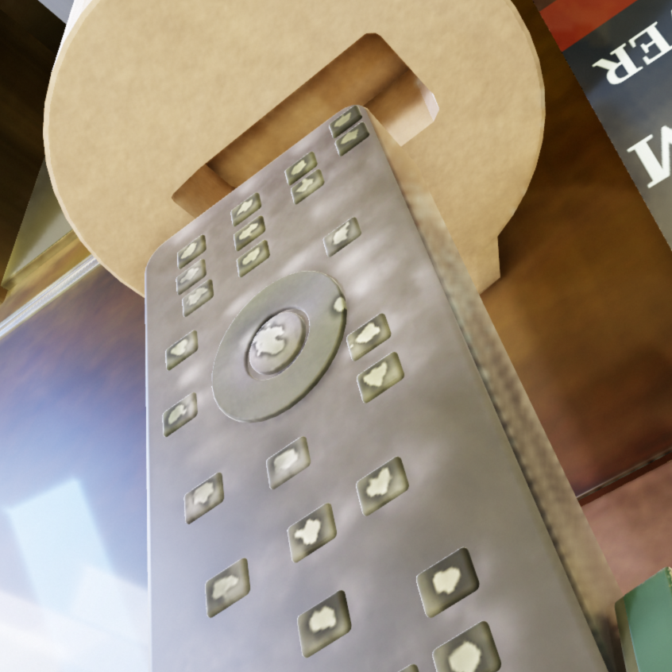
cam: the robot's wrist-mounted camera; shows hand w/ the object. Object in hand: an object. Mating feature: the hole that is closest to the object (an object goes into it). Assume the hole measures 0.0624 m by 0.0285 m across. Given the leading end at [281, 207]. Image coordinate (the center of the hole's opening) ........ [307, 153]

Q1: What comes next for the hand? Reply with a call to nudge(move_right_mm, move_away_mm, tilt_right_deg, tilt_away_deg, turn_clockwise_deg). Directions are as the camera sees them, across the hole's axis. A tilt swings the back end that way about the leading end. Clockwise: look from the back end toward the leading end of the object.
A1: nudge(7.5, -0.2, -3, -1, -3)
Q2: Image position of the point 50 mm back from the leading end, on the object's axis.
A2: [321, 380]
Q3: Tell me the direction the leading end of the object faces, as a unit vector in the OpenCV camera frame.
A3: [-0.23, -0.55, 0.80]
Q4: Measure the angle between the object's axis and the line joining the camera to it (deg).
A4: 36.5°
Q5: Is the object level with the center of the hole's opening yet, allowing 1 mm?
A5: No
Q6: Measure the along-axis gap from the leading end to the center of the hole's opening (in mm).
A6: 19.5 mm
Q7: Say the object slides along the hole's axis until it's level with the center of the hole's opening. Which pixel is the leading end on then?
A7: [275, 158]
